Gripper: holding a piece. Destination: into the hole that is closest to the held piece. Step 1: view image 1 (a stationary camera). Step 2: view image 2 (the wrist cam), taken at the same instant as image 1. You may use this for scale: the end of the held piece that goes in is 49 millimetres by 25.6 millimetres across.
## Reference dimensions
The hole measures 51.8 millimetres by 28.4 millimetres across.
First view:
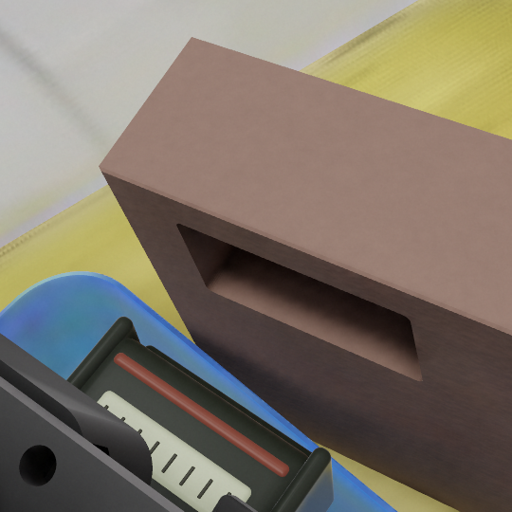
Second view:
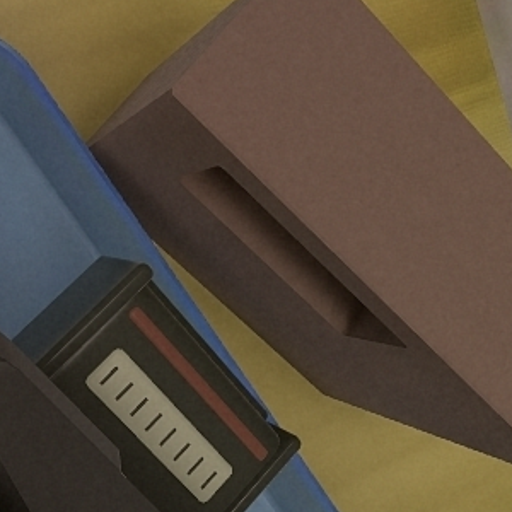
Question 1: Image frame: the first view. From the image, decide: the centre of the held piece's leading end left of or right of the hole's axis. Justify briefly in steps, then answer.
Leading end at [232, 400], hole at [298, 302]
Gap along the axis ≈ 23.4 mm
Pushed straight in, it lands at [291, 301]
Its miss has a component of 7.1 px left
Scale that way ≈ 5.02 px/mm
Offset = 7.1 / 5.02 = 1.4 mm
Final answer: Left
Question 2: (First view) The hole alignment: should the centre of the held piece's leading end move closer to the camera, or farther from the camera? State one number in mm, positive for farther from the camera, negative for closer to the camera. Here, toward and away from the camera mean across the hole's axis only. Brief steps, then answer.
The first view: leading end at [232, 400], hole at [298, 302]
The second view: leading end at [206, 343], hole at [288, 260]
Let g be the gap along the axis, d the offset away from the first view's camera, and s the offset to the right in the first view
s ≈ -1.4 mm
In the first view it looks 22.6 mm out along the axis: 0.94 g + 0.34 d = 22.6
In the second view it looks -2.3 mm across the axis (right is positive): -0.66 d + 0.75 s = -2.3
Solving: g = 23.4 mm, d = 1.9 mm
Final answer: -1.9
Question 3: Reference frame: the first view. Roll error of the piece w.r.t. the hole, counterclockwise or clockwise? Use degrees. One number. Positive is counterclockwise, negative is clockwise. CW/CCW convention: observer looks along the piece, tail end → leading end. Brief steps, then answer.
Across its leading end, its midline runs from [136, 336] to [337, 470]
Matched to the hole, that would run from [139, 342] to [336, 464]
So it's rolled about 7° clockwise
Final answer: -7
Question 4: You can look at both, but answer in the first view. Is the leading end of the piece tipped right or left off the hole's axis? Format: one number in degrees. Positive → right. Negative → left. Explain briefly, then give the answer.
Leading end at [232, 400]
20 mm back along its center line: [168, 485]
If it were straight, that would be at [178, 492]
The difference has a component of 12.2 px left
At about 5.42 px/mm, that's 12.2 / 5.42 = 2.3 mm
Its tail end leans asin(2.3 / 20) = 7° that way, so its leading end points right
Final answer: 7
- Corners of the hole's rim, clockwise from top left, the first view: [174, 221], [409, 317], [423, 383], [207, 289]
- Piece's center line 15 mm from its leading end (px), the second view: [152, 399]
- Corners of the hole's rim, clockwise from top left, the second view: [176, 178], [219, 164], [409, 348], [342, 335]
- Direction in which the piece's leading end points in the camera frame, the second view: [0.67, -0.68, 0.29]
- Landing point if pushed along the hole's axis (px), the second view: [279, 253]
